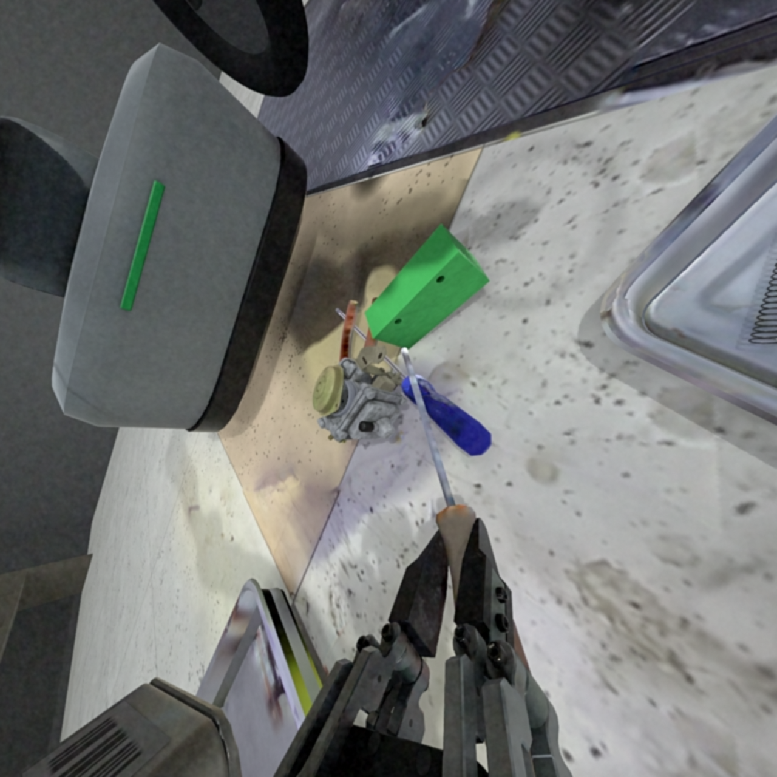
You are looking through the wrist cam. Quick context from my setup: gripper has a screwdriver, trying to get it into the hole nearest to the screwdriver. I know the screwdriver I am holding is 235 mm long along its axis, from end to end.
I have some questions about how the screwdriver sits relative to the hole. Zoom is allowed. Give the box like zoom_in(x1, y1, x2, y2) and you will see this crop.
zoom_in(350, 290, 450, 390)
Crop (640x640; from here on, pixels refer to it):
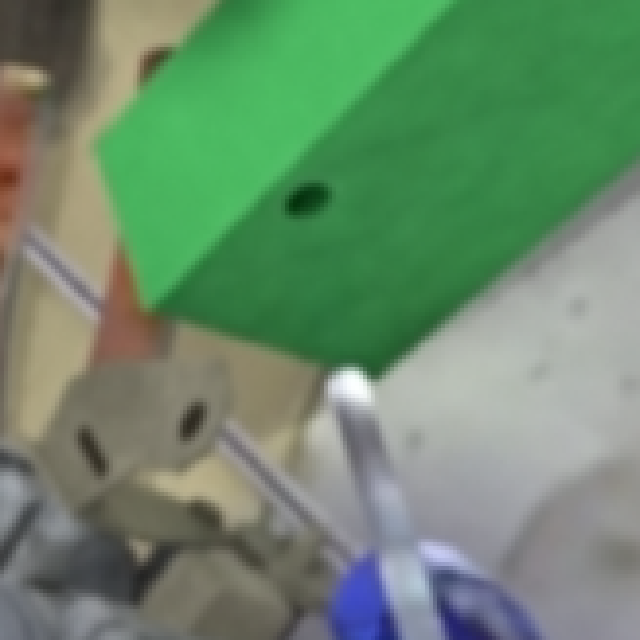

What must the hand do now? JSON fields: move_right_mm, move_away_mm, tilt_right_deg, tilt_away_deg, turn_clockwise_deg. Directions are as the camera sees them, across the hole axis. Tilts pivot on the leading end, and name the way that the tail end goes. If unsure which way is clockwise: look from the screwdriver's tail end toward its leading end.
{"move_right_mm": 4.1, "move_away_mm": -8.0, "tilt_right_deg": 4, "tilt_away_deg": 9, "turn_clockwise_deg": 0}

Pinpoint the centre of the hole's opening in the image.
x=307, y=200

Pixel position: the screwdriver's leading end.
x=344, y=379

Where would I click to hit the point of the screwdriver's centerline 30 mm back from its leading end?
x=390, y=545

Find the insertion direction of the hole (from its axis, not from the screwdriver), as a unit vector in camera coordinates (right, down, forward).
[-0.27, -0.87, 0.41]

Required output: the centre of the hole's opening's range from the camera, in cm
23.5 cm

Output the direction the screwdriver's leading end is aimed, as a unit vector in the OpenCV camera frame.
[-0.17, -0.83, 0.53]

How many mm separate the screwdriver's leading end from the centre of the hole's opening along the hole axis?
25.9 mm

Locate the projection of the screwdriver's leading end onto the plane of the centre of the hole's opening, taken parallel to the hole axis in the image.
x=293, y=242

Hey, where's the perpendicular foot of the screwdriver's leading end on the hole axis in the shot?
x=361, y=340

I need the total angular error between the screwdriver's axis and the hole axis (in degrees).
9°
